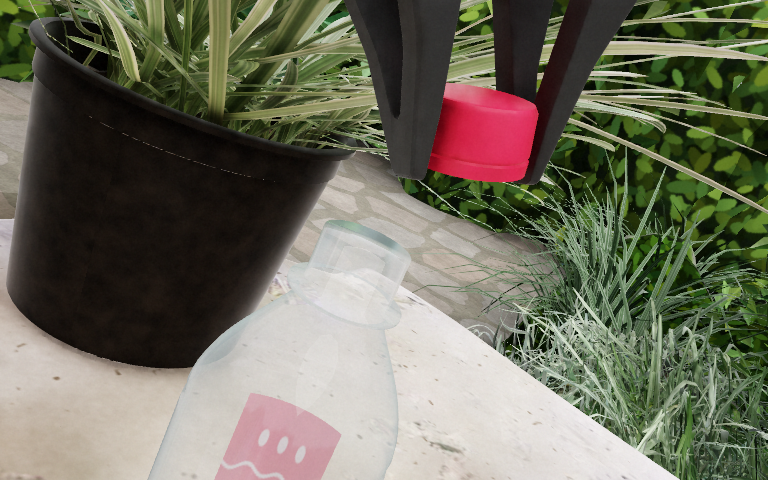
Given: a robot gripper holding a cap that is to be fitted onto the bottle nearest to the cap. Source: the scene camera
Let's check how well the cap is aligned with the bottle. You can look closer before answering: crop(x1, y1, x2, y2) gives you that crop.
crop(230, 80, 540, 390)
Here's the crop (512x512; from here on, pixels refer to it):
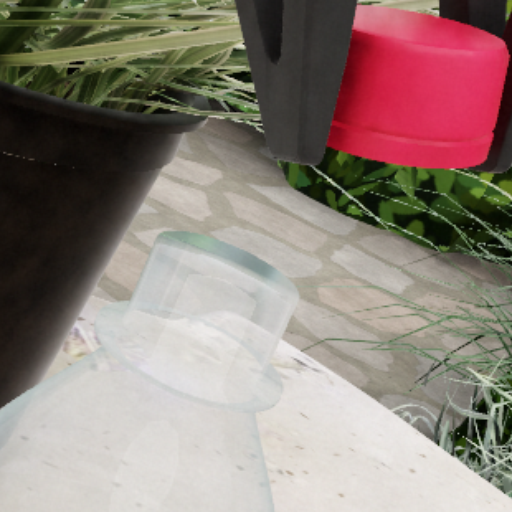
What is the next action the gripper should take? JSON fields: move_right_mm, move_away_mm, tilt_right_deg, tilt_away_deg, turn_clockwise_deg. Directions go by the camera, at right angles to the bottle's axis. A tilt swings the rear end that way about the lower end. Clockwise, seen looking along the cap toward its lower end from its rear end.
{"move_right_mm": -14.6, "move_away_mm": -6.8, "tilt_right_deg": 13, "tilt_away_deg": 5, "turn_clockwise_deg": 0}
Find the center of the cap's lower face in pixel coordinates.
(388, 136)
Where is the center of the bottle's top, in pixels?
(228, 266)
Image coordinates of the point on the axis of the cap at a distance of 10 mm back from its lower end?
(400, 75)
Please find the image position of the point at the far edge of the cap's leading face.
(392, 114)
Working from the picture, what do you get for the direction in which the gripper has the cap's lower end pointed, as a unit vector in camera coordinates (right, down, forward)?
[-0.16, 0.92, 0.35]
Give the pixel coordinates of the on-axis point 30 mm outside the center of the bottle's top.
(303, 96)
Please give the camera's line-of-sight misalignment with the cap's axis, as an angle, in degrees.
76.0
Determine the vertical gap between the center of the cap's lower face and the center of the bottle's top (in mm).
28.7
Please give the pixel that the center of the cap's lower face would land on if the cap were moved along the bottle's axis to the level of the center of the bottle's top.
(315, 292)
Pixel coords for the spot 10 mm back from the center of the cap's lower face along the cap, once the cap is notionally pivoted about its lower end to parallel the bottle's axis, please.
(415, 78)
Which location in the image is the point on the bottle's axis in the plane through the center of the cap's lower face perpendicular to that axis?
(299, 104)
